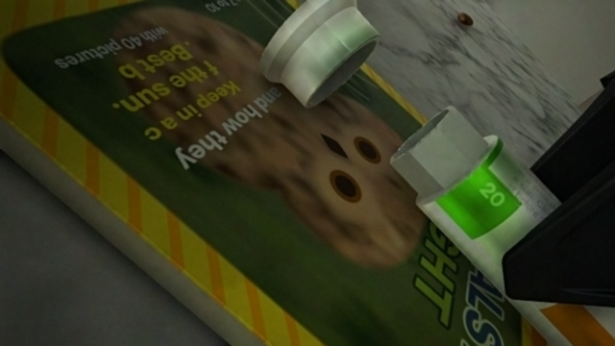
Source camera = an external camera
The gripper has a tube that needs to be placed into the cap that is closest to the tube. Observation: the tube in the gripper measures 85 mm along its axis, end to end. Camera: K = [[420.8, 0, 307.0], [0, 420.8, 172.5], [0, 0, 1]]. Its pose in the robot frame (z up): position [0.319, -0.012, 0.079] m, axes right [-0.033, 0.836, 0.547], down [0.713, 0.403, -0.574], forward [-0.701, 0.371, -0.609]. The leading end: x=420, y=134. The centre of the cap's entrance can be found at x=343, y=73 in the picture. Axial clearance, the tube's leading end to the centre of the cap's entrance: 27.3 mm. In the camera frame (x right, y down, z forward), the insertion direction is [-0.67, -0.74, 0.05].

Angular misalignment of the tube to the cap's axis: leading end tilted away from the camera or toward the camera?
toward

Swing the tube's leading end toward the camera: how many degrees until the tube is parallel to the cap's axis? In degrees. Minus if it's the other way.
-4

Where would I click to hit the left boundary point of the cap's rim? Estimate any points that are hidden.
x=311, y=104

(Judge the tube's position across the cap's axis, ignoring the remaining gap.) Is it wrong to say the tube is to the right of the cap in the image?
No

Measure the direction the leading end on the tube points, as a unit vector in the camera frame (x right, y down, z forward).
[-0.69, -0.72, -0.01]

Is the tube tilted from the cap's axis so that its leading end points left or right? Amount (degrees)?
left, 1°

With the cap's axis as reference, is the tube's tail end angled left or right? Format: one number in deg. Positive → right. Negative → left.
1

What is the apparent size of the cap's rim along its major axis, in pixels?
91 px

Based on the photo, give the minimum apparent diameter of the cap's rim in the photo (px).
15 px

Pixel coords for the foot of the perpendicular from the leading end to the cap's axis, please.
x=408, y=144

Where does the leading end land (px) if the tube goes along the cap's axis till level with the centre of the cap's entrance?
x=354, y=62

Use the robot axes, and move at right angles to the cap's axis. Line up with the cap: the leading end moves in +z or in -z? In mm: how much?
-z, 4 mm

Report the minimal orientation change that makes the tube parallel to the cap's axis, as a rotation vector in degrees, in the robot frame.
[1, -1, -4]

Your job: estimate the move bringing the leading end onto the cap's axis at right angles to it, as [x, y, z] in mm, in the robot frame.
[1.1, -0.9, -4.2]

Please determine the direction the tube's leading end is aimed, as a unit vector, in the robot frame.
[-0.48, -0.87, 0.04]
